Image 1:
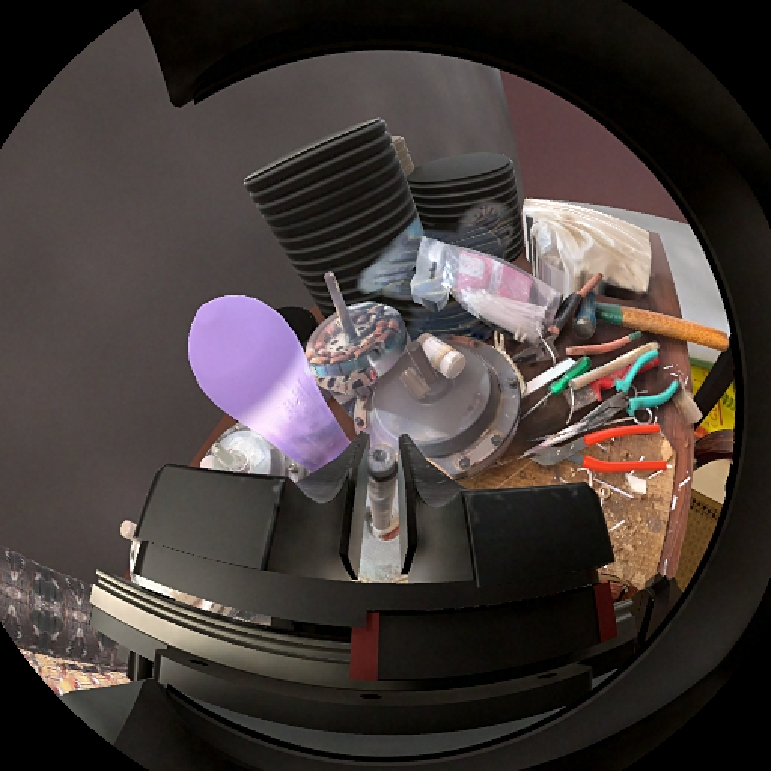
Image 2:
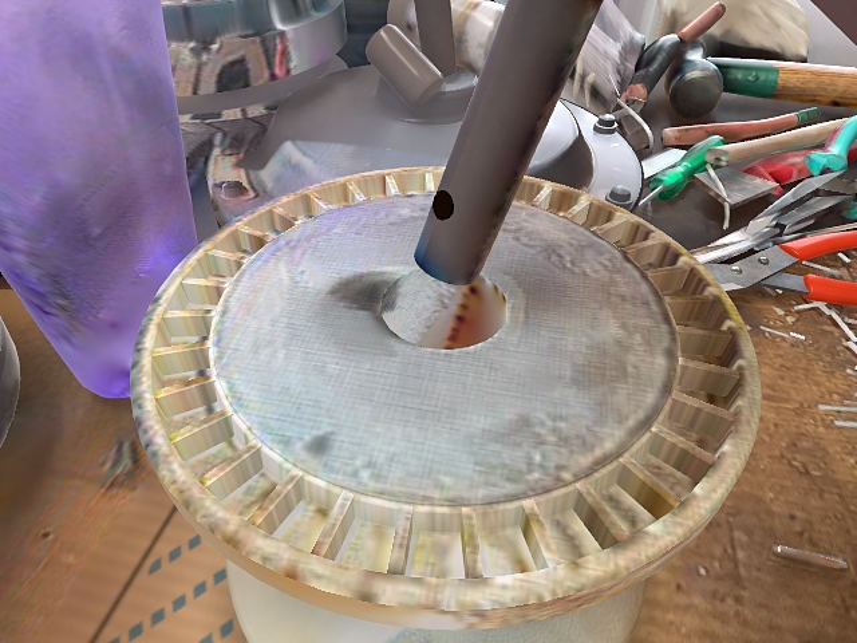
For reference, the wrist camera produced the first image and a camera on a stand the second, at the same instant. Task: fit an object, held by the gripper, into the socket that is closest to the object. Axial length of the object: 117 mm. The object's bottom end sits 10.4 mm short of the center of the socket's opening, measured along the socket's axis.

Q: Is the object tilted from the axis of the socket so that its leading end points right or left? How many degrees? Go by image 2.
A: Left, 18.0°
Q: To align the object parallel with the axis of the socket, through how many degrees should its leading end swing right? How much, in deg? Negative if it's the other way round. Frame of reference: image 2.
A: +18.0
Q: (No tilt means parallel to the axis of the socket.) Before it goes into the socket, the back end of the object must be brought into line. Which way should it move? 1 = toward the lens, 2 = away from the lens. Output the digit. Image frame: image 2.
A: 1
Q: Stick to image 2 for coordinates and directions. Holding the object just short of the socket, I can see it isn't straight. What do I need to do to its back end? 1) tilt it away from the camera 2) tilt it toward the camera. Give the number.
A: 2
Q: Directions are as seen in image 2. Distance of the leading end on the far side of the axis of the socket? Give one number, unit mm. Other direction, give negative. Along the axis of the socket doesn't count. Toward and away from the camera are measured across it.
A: 0
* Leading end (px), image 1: (381, 521)
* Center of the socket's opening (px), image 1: (386, 524)
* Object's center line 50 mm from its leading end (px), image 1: (381, 502)
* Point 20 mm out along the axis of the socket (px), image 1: (377, 518)
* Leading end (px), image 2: (445, 266)
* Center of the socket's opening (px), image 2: (444, 305)
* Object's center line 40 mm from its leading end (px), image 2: (526, 68)
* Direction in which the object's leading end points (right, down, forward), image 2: [-0.32, 0.77, 0.54]
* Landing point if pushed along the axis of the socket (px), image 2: (444, 305)
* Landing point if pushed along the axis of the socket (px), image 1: (386, 524)
